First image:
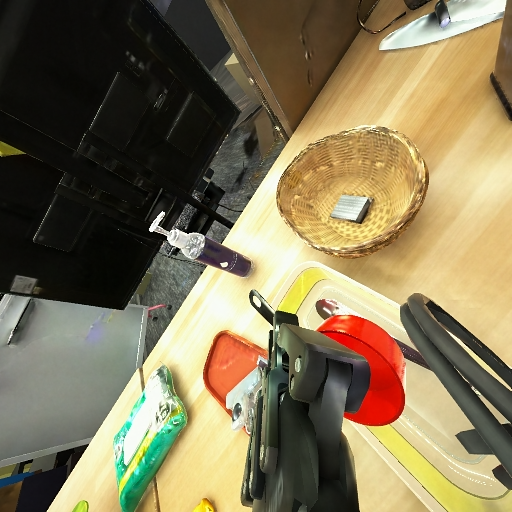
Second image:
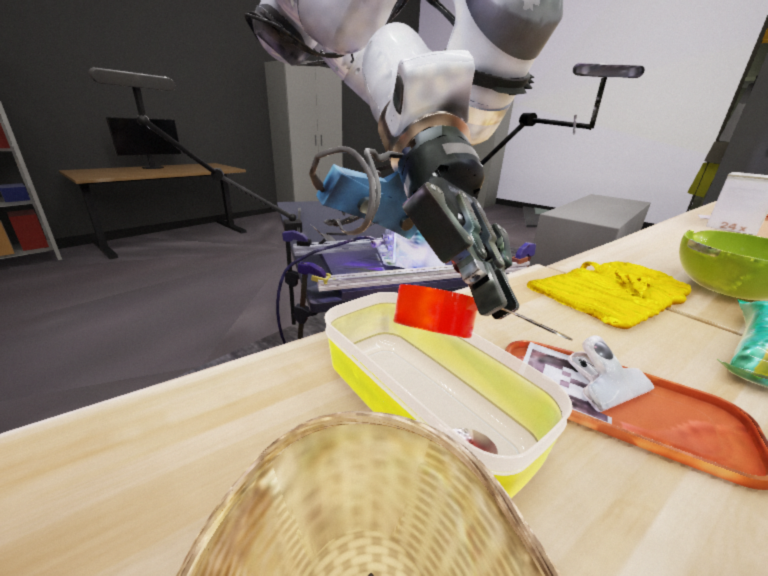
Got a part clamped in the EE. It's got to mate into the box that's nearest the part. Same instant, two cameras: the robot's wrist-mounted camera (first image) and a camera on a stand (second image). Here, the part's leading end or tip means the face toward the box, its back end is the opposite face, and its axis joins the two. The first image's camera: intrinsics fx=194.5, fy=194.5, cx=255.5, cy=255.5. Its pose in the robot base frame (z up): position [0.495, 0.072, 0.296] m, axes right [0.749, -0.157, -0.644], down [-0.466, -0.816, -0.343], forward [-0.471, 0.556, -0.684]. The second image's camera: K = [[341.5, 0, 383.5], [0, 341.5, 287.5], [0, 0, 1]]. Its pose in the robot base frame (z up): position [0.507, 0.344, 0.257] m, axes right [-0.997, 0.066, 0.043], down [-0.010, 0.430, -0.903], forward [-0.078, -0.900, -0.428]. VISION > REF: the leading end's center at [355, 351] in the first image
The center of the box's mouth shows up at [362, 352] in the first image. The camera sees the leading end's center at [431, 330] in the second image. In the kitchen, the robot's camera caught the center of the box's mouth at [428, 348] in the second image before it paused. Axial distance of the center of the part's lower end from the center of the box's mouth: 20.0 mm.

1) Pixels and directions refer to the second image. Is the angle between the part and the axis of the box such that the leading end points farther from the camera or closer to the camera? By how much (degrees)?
30.2° closer
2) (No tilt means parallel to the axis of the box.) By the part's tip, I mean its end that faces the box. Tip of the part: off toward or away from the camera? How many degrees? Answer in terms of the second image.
Toward, 30.2°
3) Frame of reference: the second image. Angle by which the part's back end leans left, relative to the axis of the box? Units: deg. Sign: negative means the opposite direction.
-4.0
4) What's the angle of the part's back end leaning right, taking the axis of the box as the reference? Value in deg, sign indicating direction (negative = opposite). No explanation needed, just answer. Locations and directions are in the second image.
4.0
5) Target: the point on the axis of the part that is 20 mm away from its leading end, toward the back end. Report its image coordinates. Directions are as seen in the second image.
[435, 308]
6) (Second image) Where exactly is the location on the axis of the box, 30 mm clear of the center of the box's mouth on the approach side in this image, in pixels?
[431, 320]
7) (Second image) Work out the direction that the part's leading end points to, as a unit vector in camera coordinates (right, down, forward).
[-0.20, 0.98, -0.07]
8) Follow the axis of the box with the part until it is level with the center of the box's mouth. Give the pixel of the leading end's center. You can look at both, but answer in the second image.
[429, 348]
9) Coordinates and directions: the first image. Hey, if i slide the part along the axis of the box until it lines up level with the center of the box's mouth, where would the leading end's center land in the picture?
[361, 351]
